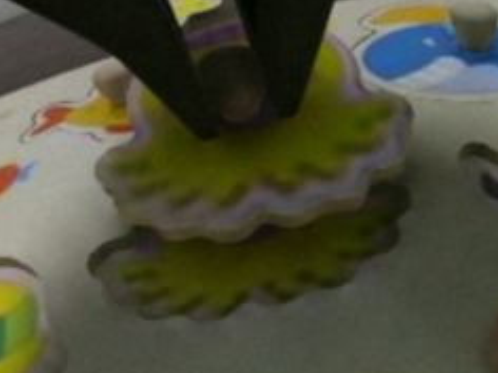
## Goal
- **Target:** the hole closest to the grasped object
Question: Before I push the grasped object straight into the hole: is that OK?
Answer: Not yet. Swing the grasped object's top 15° away from the viewer, pivoting on its bottom. Shift the grasped object 5.6 mm to the left and 10.6 mm toward the viewer. Then push it straight in.

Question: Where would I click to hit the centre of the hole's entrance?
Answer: (242, 206)

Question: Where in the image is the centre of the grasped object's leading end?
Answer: (248, 121)

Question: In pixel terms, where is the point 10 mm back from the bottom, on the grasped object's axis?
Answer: (238, 83)

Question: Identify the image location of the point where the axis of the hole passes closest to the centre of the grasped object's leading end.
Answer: (227, 157)

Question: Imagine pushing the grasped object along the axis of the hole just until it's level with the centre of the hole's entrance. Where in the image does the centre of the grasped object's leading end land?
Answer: (261, 169)
